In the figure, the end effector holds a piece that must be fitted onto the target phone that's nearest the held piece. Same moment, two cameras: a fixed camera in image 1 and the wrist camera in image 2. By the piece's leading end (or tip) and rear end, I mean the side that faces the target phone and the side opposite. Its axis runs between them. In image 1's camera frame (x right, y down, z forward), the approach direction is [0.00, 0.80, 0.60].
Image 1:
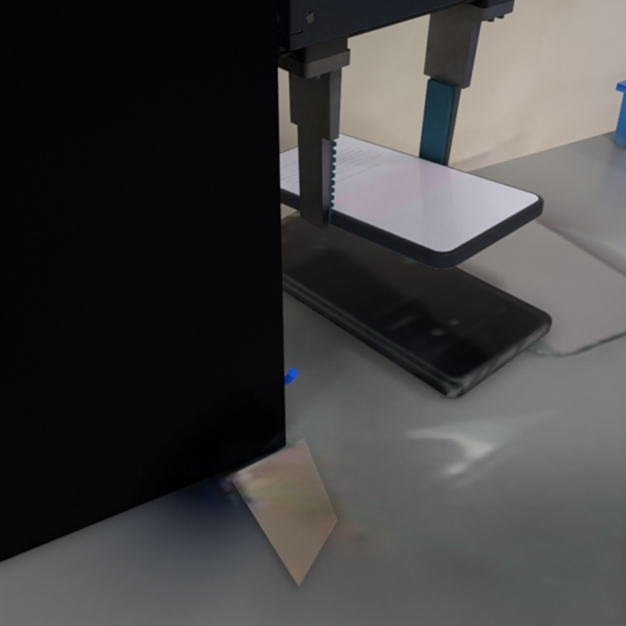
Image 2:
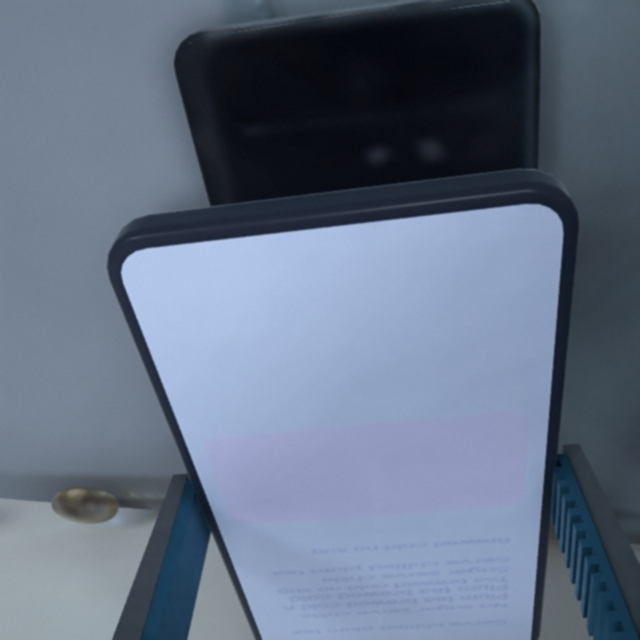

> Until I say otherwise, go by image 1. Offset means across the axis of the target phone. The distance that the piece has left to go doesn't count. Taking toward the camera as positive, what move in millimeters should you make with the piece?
10.4 mm
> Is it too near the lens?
No
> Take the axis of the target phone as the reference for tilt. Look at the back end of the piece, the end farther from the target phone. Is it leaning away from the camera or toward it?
Away
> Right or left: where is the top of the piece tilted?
left
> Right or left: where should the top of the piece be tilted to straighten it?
right
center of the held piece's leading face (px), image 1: [380, 196]
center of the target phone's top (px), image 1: [377, 275]
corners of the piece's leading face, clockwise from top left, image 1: [232, 183], [336, 142], [550, 211], [444, 274]
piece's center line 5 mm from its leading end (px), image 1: [380, 188]
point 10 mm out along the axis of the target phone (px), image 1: [378, 260]
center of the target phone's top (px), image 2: [389, 342]
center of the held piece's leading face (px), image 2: [372, 474]
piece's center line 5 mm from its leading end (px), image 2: [373, 491]
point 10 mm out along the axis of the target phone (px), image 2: [391, 362]
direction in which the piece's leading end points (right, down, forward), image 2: [0.02, -0.61, 0.79]
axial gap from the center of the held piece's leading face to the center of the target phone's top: 43.4 mm
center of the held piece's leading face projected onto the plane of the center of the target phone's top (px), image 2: [368, 366]
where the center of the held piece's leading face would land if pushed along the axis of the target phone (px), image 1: [376, 265]
